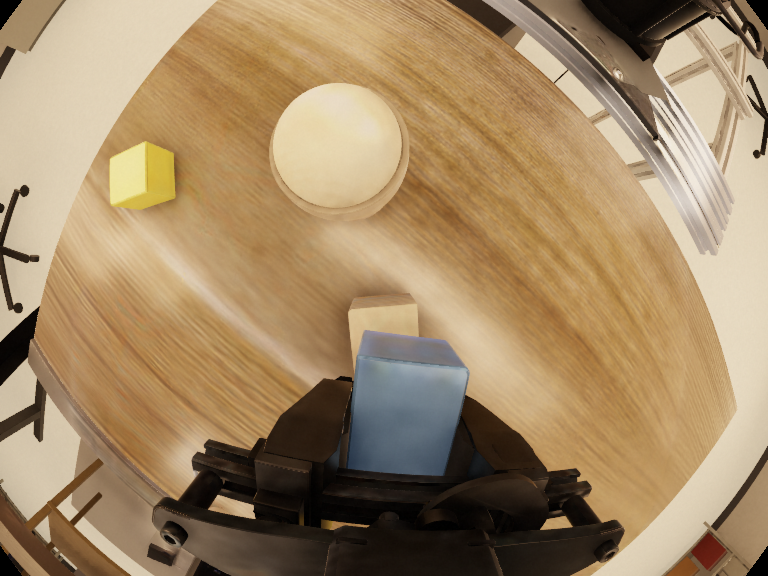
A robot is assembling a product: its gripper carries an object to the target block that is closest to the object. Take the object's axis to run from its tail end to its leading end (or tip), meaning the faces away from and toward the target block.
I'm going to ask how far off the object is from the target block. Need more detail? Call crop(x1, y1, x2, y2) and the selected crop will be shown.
crop(240, 200, 550, 510)
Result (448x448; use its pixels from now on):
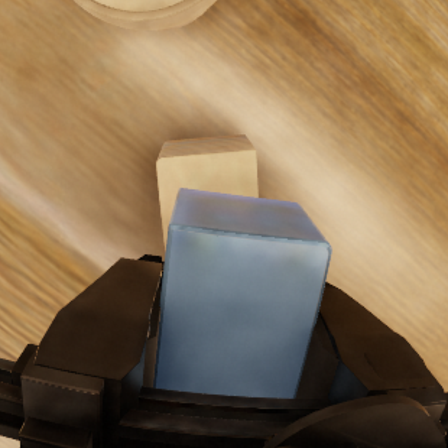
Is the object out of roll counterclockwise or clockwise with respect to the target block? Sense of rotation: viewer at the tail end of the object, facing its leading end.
clockwise
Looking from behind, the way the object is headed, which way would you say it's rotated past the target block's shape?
Clockwise.
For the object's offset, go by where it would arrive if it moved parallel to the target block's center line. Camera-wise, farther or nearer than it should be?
Farther
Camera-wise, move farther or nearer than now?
Nearer
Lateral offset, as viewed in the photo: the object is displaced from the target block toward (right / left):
Right
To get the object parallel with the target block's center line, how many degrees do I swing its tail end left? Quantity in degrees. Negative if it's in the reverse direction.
-0.9
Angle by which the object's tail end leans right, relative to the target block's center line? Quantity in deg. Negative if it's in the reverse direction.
-0.9
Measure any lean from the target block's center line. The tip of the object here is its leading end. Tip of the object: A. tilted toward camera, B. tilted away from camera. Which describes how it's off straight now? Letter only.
B
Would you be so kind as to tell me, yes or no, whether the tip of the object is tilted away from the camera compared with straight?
Yes
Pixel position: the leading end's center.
(224, 307)
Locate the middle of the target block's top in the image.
(212, 250)
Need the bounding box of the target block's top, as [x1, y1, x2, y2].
[154, 148, 264, 335]
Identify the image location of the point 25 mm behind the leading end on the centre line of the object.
(228, 361)
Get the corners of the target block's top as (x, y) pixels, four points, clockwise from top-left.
(154, 156), (257, 148), (264, 329), (173, 335)
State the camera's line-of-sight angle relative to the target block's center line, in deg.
23.0°
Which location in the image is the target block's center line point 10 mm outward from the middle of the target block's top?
(213, 263)
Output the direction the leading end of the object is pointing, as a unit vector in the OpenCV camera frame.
[0.00, -0.09, 1.00]
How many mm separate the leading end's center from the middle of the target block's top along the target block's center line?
26 mm
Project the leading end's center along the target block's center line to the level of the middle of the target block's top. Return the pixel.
(219, 265)
